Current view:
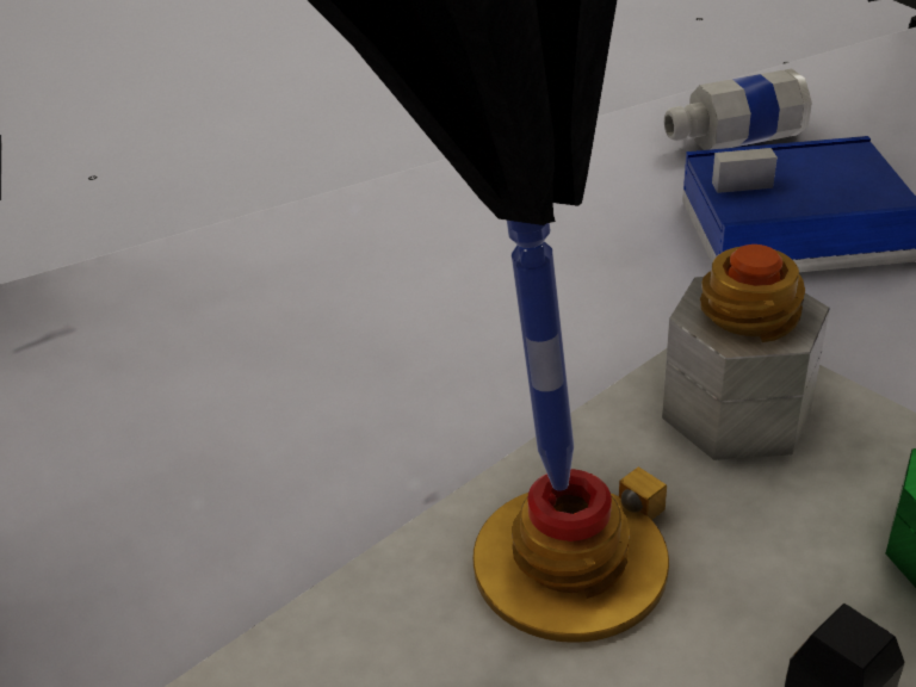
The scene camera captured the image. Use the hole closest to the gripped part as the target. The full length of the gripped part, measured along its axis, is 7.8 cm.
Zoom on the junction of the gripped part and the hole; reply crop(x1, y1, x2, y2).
crop(480, 380, 660, 560)
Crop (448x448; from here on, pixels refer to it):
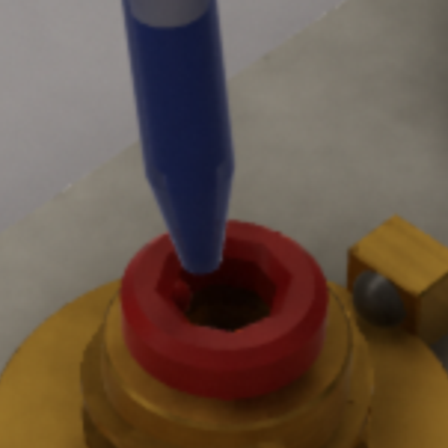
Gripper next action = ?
Swing the gripped part's top 5 degrees right and 3 degrees toward the camera, pivoting on its leading end. Move the gripped part 2 mm right and 1 mm toward the camera. Then slide it straight in.
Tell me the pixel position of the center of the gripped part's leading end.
[201, 262]
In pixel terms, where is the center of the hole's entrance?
[223, 283]
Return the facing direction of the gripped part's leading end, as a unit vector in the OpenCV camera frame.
[0.14, 0.82, 0.55]
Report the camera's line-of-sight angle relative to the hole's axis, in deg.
45 degrees
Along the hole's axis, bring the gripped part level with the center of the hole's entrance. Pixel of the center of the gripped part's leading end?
[201, 276]
